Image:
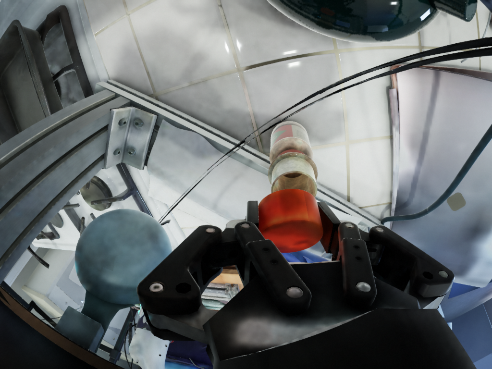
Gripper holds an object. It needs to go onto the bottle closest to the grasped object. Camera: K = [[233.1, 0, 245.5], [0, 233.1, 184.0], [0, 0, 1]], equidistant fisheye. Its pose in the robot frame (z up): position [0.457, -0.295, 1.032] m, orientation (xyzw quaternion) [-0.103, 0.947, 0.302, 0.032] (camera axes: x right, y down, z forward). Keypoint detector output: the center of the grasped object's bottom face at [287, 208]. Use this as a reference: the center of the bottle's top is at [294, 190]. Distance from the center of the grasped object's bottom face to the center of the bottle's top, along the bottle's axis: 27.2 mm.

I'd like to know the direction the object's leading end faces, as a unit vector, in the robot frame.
[0.15, -0.19, -0.97]
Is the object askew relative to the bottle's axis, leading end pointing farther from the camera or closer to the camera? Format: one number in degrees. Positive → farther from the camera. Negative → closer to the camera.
-13.3
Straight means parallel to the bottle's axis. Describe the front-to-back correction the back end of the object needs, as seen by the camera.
Leaning toward the camera
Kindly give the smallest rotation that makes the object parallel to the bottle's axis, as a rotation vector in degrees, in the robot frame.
[11, 9, 0]
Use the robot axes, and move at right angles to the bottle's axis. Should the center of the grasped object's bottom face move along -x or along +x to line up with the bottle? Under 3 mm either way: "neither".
-x
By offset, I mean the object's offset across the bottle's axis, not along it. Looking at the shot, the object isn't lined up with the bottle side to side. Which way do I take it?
Right
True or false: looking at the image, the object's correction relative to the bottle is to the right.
True
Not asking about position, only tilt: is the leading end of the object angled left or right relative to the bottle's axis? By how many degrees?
4.6 deg left
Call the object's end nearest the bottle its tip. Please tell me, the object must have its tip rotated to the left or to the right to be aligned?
To the right.
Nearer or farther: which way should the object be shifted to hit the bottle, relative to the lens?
Farther
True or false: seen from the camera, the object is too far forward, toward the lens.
True
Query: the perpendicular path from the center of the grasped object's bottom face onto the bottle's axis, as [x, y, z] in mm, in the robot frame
[-7.1, 2.4, 0.0]
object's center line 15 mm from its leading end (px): [289, 226]
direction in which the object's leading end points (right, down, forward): [0.01, -0.73, 0.68]
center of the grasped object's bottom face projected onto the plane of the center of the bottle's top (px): [286, 186]
